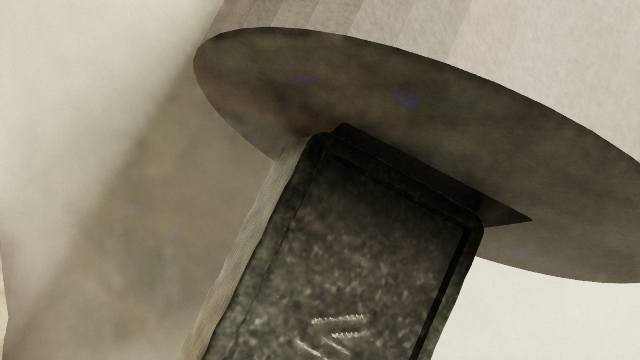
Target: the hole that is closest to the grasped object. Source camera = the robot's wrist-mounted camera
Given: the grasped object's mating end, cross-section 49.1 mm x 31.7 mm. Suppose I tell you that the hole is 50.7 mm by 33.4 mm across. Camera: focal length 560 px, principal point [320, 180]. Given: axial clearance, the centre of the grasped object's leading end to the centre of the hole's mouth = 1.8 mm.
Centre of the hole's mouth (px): [414, 182]
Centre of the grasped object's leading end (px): [382, 175]
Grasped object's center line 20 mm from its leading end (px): [349, 247]
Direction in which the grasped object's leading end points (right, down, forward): [0.43, -0.89, 0.15]
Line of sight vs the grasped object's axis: 78°
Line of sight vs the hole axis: 73°
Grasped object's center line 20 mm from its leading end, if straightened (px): [350, 246]
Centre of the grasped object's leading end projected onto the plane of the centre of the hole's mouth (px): [384, 169]
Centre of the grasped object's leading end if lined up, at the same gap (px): [411, 188]

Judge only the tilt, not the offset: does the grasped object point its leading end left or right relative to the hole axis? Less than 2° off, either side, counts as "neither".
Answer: neither

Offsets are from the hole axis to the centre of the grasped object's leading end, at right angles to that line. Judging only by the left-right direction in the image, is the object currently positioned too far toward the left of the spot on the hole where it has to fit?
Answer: Yes

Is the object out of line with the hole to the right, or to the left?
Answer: left

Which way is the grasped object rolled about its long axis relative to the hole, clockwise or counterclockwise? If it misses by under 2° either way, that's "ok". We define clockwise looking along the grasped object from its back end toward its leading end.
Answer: Clockwise

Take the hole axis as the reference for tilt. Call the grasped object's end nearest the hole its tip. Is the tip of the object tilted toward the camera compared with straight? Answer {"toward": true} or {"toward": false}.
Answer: {"toward": true}

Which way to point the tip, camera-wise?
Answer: Away from the camera.
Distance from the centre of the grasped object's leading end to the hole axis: 0.82 cm
